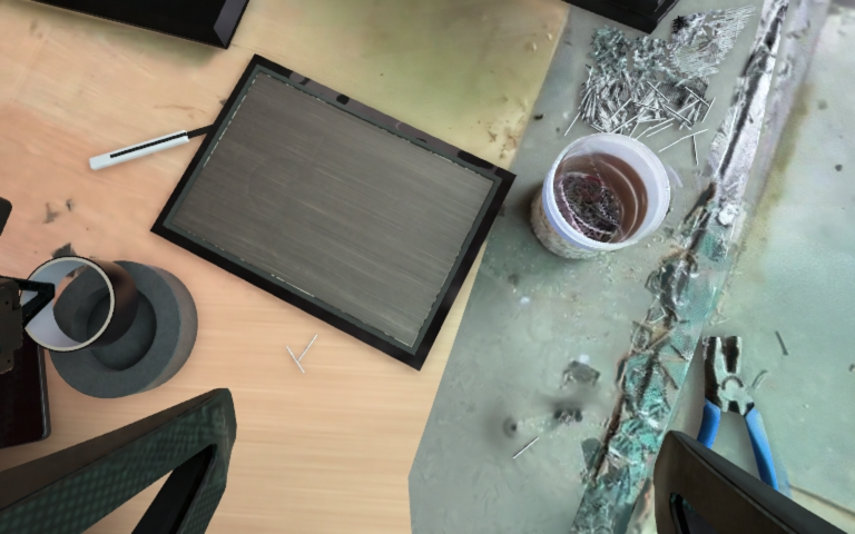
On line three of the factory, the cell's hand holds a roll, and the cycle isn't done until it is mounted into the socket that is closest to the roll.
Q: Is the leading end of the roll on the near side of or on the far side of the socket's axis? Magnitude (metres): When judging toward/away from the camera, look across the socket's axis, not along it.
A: 0.0079 m to the far side
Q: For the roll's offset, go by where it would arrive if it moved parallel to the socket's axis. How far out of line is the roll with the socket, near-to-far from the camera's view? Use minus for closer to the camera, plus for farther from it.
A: +7.9 mm
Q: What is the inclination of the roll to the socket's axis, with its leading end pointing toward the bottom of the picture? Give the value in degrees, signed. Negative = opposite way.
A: -2.8
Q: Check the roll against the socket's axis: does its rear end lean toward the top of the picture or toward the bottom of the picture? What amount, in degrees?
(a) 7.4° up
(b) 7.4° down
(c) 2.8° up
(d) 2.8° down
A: d
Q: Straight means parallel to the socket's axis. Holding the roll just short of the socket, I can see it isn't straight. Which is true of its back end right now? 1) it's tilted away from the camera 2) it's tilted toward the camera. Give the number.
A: 2
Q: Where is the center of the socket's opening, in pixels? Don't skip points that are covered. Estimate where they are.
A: [113, 328]
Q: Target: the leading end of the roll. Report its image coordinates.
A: [93, 303]
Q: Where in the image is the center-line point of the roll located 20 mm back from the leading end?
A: [76, 303]
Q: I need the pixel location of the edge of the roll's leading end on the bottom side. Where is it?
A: [89, 348]
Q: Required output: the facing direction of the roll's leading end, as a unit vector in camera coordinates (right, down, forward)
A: [-0.01, 0.08, 1.00]
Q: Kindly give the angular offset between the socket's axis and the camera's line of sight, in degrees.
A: 37.9
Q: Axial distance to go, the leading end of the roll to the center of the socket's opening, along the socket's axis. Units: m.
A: 0.0188 m
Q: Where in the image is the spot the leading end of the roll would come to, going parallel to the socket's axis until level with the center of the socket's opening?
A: [108, 304]
